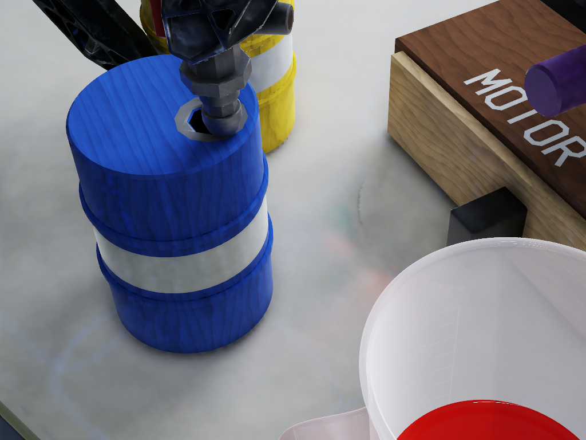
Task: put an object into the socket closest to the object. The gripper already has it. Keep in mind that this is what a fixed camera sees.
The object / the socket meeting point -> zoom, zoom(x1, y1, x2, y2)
zoom(110, 10, 300, 200)
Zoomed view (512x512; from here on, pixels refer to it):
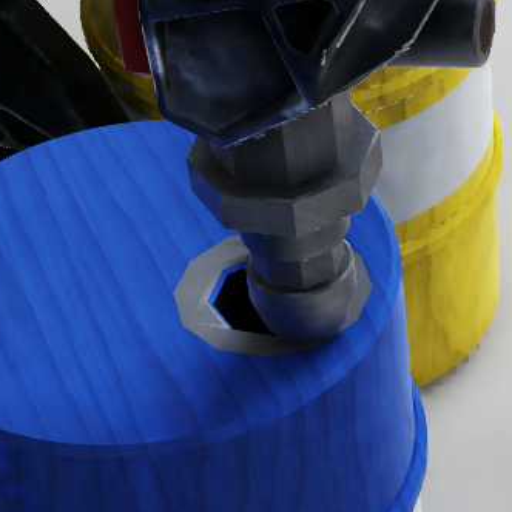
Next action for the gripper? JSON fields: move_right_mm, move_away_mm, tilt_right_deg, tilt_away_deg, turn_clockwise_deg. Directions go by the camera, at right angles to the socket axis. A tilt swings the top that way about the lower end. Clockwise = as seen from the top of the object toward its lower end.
{"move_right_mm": -3.4, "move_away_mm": 6.2, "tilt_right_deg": 1, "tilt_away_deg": 0, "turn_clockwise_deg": 0}
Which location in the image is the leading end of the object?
[306, 314]
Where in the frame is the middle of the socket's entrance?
[272, 289]
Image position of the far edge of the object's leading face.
[302, 285]
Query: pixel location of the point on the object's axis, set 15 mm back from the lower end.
[292, 209]
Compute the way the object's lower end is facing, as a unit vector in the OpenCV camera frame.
[0.05, 0.69, 0.73]
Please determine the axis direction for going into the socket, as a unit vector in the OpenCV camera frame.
[0.04, 0.69, 0.72]
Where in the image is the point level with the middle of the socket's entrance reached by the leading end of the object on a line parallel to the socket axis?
[307, 321]
